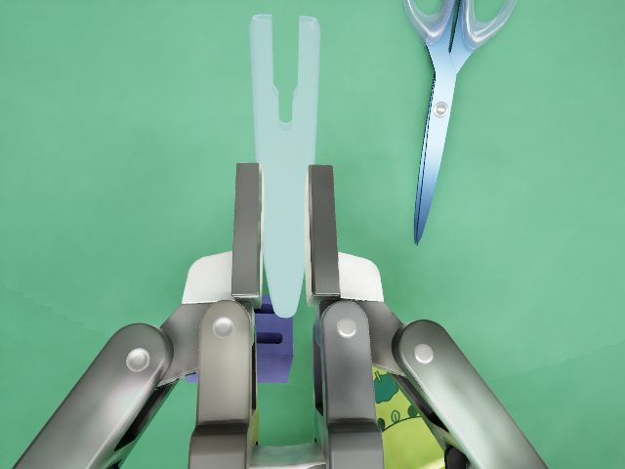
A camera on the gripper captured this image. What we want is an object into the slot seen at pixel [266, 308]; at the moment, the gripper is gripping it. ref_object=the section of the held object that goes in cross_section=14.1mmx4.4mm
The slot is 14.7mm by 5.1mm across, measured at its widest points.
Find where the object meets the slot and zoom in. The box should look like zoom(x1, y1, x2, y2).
zoom(200, 230, 340, 370)
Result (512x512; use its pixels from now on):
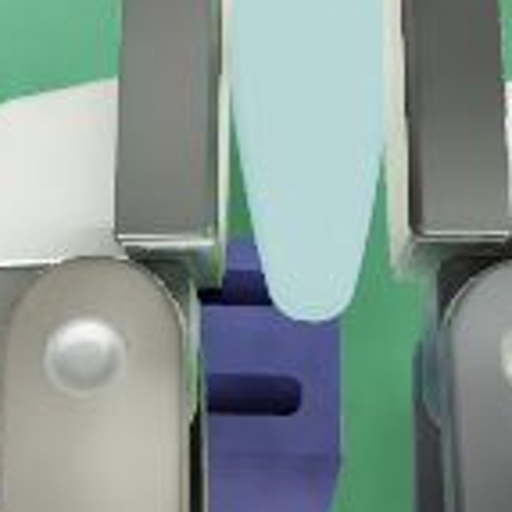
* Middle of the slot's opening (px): (242,287)
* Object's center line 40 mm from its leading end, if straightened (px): (351,99)
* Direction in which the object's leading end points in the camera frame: [-0.05, 0.74, 0.67]
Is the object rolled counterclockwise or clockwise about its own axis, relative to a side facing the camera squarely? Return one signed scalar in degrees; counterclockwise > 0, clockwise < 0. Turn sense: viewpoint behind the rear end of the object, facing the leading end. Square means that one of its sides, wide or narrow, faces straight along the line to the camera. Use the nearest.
-2
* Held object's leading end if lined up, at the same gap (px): (244,266)
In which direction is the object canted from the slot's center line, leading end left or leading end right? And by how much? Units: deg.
Right, 6 degrees
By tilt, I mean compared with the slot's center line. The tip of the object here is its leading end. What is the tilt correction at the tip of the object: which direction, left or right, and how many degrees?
Left, 6°
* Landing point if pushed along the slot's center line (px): (307,334)
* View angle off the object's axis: 35 degrees
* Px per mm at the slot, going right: 8.3
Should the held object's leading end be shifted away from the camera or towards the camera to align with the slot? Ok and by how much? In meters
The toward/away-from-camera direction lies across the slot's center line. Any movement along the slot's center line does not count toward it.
Away, 0.0053 m
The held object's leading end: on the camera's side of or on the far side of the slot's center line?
Camera's side
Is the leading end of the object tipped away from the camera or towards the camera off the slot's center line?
Towards
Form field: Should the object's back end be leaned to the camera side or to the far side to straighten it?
The back end should be leaned 4° to the camera side.
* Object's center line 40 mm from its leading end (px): (311,73)
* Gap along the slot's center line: 0.0047 m
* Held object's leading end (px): (311,314)
